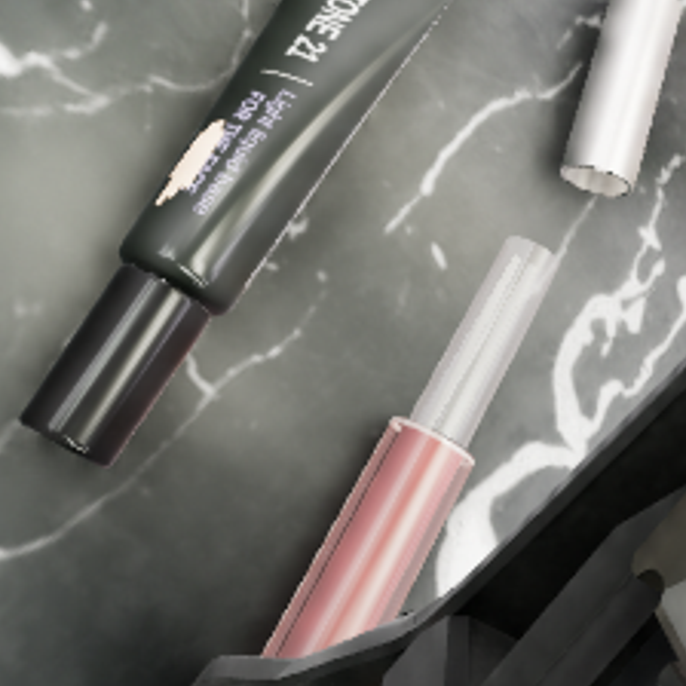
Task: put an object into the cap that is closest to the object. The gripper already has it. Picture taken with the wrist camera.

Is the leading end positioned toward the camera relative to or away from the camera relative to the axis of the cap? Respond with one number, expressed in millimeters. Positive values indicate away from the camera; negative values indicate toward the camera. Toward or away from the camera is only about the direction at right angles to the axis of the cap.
-2.6
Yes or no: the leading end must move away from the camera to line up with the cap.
Yes
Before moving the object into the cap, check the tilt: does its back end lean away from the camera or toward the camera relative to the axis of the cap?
Toward
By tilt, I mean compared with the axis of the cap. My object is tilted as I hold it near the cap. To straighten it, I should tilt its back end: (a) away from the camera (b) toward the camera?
a
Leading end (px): (532, 253)
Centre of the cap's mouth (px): (596, 181)
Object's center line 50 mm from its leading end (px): (392, 516)
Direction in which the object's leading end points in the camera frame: [0.45, -0.80, 0.40]
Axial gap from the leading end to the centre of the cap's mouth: 17.4 mm
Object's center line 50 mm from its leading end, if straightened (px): (446, 540)
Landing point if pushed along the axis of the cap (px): (558, 165)
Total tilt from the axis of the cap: 12°
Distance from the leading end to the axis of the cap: 7.8 mm
